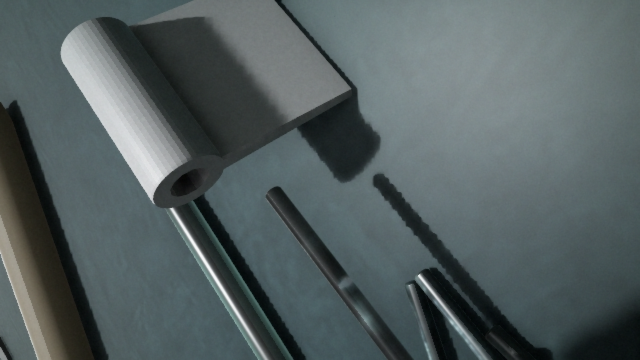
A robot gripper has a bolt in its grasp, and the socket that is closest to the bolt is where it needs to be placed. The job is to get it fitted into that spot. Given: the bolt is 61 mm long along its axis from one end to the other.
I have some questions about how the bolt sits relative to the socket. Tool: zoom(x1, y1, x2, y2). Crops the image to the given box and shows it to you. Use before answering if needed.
zoom(120, 80, 380, 340)
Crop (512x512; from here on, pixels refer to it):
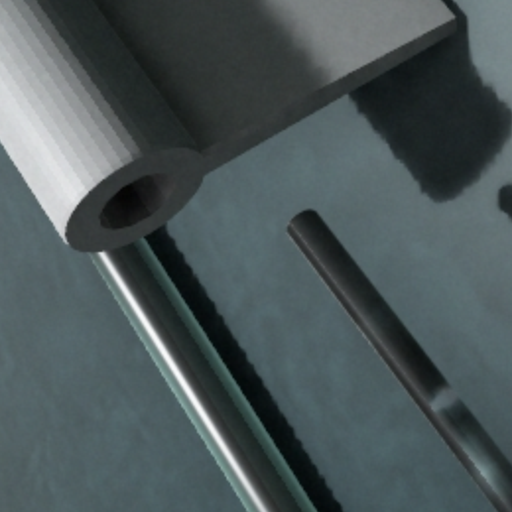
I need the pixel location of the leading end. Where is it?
[298, 218]
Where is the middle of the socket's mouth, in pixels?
[137, 201]
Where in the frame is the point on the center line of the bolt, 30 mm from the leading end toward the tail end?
[455, 423]
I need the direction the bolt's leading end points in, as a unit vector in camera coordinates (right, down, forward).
[-0.59, -0.73, 0.33]
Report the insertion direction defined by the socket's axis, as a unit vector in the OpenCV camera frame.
[-0.58, -0.74, 0.33]
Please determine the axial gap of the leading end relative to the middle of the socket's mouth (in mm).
10.5 mm
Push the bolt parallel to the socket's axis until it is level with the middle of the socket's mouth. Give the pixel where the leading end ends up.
[250, 153]
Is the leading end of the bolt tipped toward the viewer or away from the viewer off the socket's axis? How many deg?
Away, 0.2°
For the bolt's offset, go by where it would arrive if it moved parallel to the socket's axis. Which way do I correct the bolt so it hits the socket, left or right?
left
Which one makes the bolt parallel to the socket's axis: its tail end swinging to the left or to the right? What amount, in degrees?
Left, 0.8°
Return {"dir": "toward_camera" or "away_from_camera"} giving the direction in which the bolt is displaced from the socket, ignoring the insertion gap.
{"dir": "away_from_camera"}
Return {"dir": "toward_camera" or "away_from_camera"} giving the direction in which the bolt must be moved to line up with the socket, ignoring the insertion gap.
{"dir": "toward_camera"}
